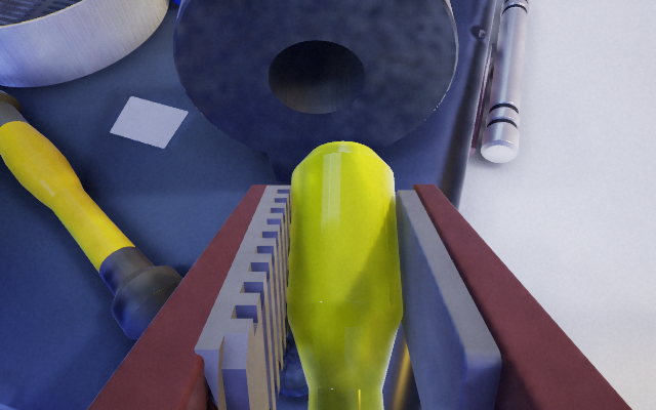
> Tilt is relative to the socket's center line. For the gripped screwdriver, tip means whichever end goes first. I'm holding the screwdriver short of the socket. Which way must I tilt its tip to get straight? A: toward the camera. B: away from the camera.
B

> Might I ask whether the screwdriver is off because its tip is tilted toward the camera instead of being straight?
Yes

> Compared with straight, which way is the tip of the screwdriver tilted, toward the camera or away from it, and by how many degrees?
Toward the camera, 4°

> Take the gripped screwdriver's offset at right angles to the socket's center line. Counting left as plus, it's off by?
-5 mm
